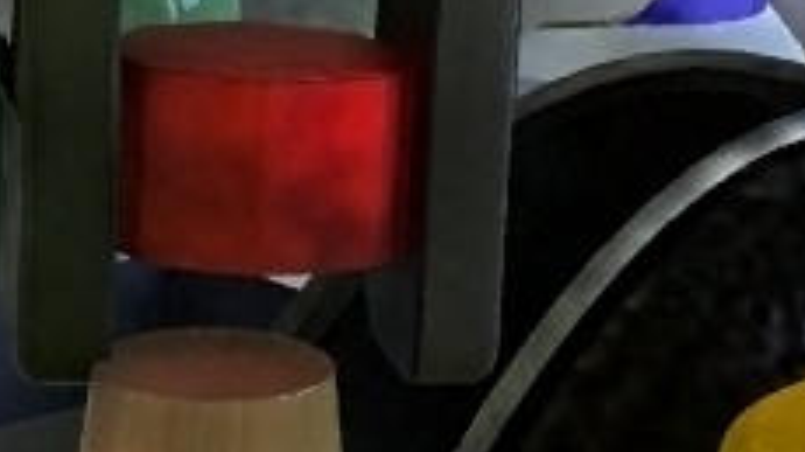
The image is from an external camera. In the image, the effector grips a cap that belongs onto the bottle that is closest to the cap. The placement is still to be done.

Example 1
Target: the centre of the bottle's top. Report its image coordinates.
(214, 362)

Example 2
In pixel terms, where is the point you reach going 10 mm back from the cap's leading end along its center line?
(254, 109)

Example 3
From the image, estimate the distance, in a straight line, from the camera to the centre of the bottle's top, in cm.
32.8 cm

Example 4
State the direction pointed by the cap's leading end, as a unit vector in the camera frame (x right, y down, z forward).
[-0.05, 0.97, 0.24]

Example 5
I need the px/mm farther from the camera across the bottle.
4.1

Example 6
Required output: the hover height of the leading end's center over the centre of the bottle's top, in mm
7

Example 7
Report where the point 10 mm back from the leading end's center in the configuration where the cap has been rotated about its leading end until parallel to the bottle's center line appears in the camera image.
(252, 111)

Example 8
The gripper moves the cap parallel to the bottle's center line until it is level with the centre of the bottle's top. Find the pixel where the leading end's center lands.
(246, 326)

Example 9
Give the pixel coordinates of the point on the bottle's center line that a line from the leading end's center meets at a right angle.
(216, 271)

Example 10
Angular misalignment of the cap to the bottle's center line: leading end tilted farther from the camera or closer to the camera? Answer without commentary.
Closer

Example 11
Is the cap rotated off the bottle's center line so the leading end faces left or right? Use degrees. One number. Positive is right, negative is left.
-1

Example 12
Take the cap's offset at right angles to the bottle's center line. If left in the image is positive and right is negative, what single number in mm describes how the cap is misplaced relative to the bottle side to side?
-2 mm

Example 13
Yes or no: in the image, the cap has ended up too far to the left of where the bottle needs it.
No

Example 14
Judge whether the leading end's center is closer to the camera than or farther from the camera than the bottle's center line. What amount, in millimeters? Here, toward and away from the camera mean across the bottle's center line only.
9 mm farther

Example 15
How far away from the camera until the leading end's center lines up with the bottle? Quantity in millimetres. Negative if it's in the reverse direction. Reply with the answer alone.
-9
